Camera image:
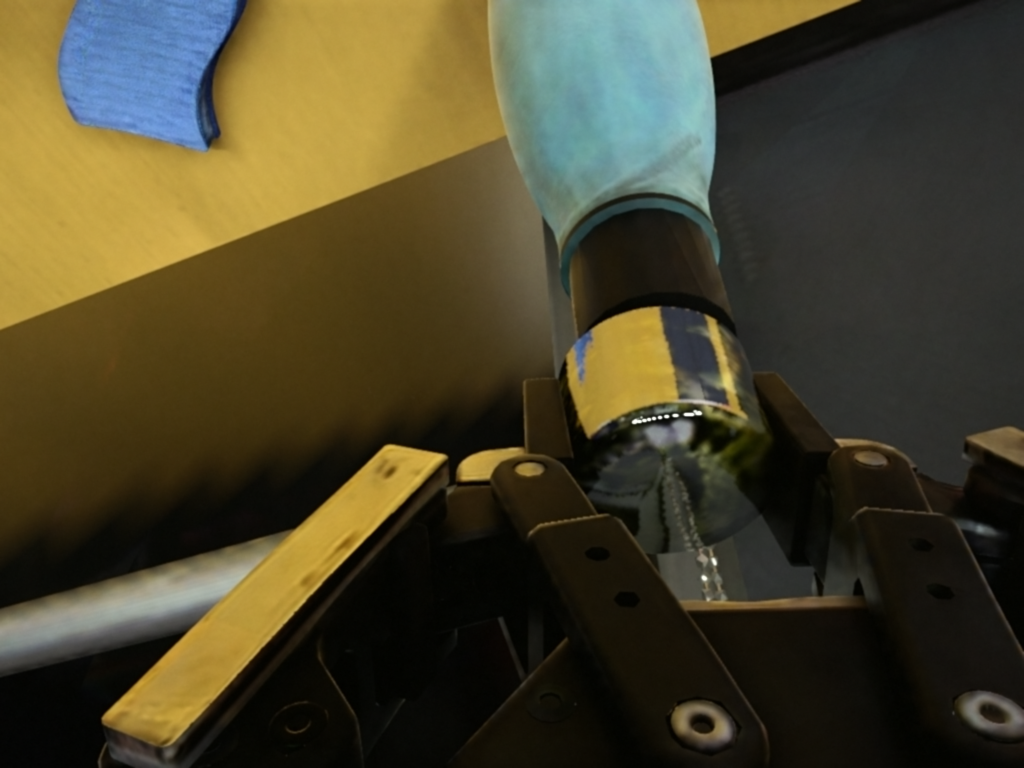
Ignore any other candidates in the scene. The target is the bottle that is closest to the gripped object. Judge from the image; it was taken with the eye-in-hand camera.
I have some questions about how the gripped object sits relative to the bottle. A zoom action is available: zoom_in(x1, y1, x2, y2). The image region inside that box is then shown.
zoom_in(410, 250, 770, 610)
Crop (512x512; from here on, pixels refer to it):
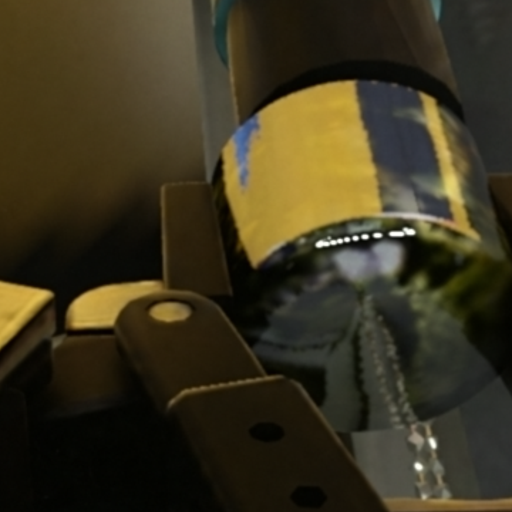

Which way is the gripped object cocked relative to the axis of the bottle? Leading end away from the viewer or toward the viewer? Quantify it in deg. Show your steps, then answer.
Leading end at (343, 188)
30 mm back along its center line: (372, 343)
If it were straight, that would be at (377, 360)
The difference has a component of 16.0 px toward the viewer
At about 4.5 px/mm, that's 16.0 / 4.5 = 3.6 mm
Its rear end leans asin(3.6 / 30) = 7° that way, so its leading end points away from the viewer
Answer: 7 degrees away

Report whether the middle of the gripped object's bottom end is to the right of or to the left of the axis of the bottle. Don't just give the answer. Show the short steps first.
Leading end at (343, 188), bottle at (352, 145)
Gap along the axis ≈ 8.0 mm
Pushed straight on, it lands at (336, 149)
Its miss has a component of 16.1 px to the left
Scale that way ≈ 6.8 px/mm
Offset = 16.1 / 6.8 = 2.4 mm
Answer: Left

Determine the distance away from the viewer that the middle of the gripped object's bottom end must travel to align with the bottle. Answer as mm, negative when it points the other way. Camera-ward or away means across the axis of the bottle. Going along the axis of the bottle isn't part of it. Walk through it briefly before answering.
Leading end at (343, 188), bottle at (352, 145)
Gap along the axis ≈ 8.0 mm
Pushed straight on, it lands at (336, 149)
Its miss has a component of 1.0 px away from the viewer
Scale that way ≈ 4.65 px/mm
Offset = 1.0 / 4.65 = 0.2 mm
Answer: -0.2
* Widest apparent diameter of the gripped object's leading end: 273 px
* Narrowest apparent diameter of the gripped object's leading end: 202 px
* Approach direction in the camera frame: [-0.03, -0.73, 0.68]
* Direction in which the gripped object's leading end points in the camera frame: [0.01, -0.65, 0.76]
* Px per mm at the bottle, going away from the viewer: 4.7
